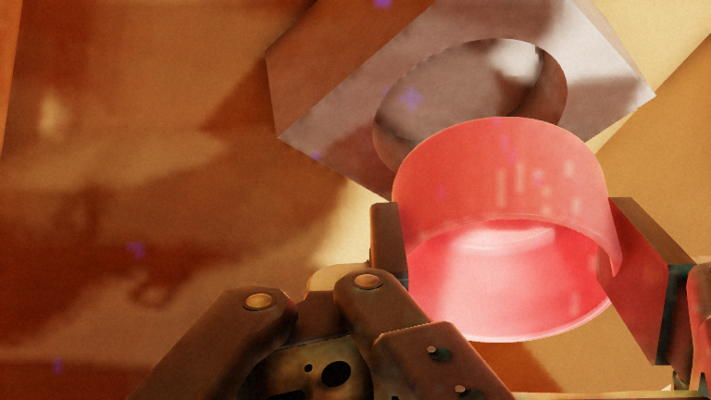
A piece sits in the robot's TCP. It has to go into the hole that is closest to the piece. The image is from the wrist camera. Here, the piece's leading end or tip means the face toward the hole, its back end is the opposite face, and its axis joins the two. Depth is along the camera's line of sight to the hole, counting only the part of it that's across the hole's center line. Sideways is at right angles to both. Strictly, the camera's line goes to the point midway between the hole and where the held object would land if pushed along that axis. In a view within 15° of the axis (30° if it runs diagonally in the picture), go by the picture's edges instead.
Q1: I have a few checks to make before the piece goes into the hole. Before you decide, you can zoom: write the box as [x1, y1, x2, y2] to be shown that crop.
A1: [220, 0, 600, 380]
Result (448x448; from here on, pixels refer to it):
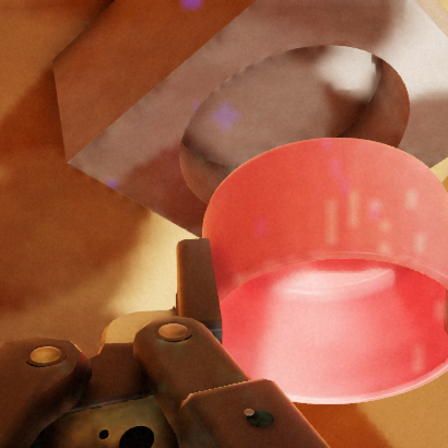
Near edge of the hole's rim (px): (262,58)
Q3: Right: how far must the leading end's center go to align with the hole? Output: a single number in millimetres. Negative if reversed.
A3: 0.1
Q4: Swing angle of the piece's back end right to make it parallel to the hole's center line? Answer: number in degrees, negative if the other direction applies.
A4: 12
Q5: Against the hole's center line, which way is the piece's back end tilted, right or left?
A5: Left
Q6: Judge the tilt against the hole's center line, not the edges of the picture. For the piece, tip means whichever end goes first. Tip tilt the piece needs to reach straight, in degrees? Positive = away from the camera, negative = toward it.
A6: -6°
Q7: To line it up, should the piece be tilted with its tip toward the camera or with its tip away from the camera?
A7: Tilt it 6° with its tip toward the camera.
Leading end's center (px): (324,218)
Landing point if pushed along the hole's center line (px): (294,141)
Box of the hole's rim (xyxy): [179, 45, 409, 218]
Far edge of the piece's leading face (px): (347,284)
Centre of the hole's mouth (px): (294,140)
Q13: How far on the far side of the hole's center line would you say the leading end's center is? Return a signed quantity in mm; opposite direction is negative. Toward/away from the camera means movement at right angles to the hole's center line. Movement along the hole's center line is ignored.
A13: 0.1
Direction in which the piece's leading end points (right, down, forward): [0.06, -0.76, 0.64]
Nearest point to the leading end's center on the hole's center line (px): (324,217)
